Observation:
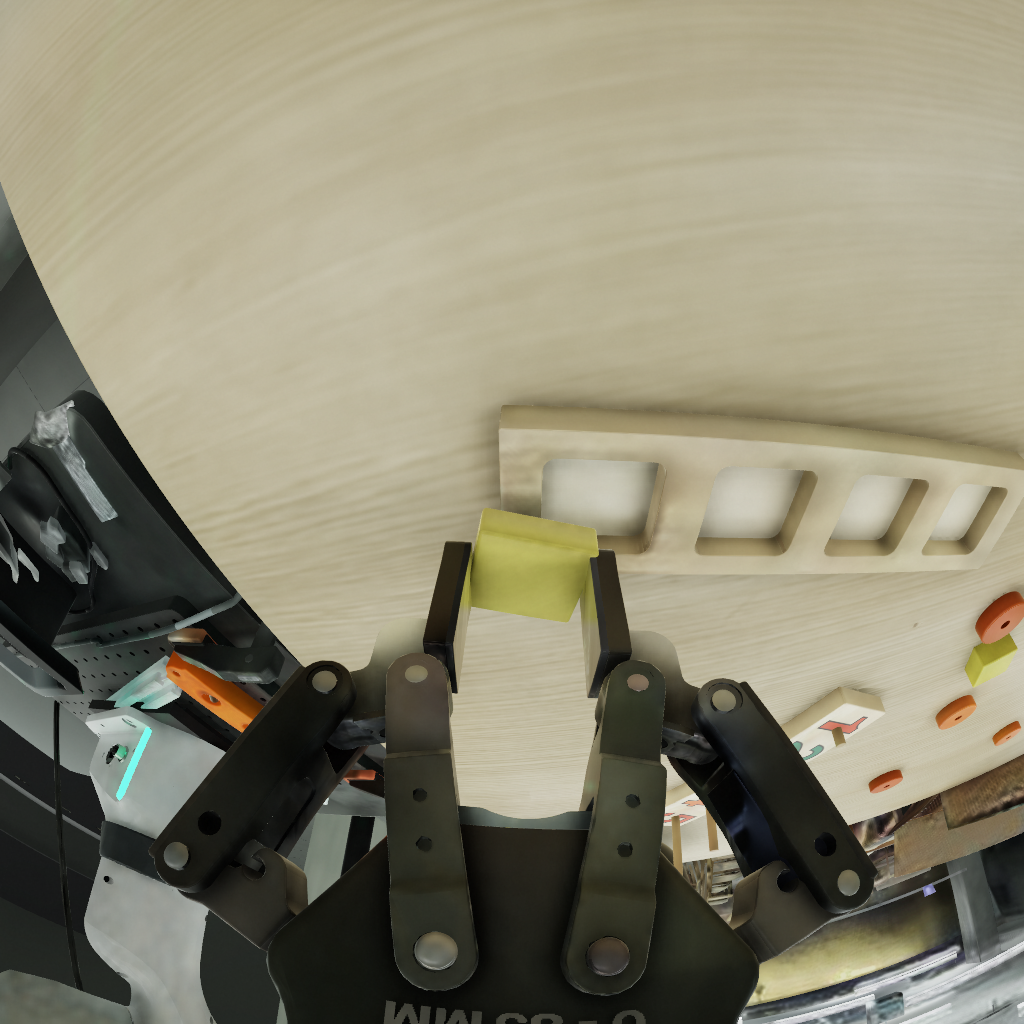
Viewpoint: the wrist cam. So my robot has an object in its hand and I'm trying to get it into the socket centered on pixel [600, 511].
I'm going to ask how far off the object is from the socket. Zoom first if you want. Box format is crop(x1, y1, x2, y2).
crop(290, 410, 730, 850)
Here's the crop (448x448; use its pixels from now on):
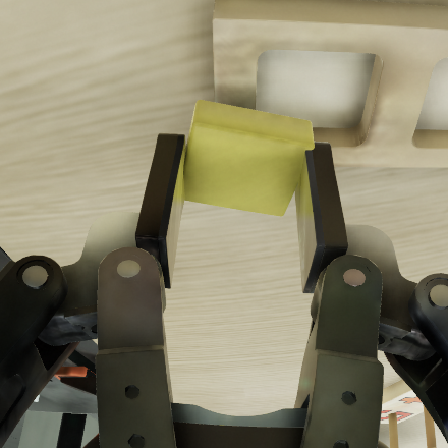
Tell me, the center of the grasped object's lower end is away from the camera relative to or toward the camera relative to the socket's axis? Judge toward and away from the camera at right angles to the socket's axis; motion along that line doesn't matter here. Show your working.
Leading end at (243, 147), socket at (315, 102)
Gap along the axis ≈ 11.7 mm
Pushed straight in, it lands at (243, 120)
Its miss has a component of 13.4 px away from the camera
Scale that way ≈ 2.58 px/mm
Offset = 13.4 / 2.58 = 5.2 mm
So: Away
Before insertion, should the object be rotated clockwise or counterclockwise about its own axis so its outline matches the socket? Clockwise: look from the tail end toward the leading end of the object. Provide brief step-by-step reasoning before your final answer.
Across its leading end, its midline runs from (187, 137) to (296, 157)
Matched to the socket, that would run from (187, 145) to (299, 149)
So it's rolled about 12° clockwise
So: Counterclockwise
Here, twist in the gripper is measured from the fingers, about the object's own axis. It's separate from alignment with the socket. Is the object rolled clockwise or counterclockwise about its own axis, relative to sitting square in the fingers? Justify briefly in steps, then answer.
Across its leading end, its midline runs from (187, 137) to (296, 157)
Square in the fingers, that would run from (187, 144) to (298, 150)
So it's rolled about 10° clockwise
So: Clockwise
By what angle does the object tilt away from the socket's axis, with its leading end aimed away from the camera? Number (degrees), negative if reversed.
1
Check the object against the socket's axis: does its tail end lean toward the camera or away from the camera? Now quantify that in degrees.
Toward, 1 deg
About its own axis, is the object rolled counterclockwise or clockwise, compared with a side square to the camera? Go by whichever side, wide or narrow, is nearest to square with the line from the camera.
Clockwise
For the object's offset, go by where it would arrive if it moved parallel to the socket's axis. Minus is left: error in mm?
-21.6 mm
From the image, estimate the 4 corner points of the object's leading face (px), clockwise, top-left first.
(196, 96), (312, 119), (282, 190), (180, 172)
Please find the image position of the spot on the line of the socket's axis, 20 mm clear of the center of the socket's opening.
(322, 151)
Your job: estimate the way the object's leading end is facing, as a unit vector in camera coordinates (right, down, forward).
[0.05, -0.62, 0.78]
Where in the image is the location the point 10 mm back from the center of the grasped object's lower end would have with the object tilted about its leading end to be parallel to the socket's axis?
(242, 173)
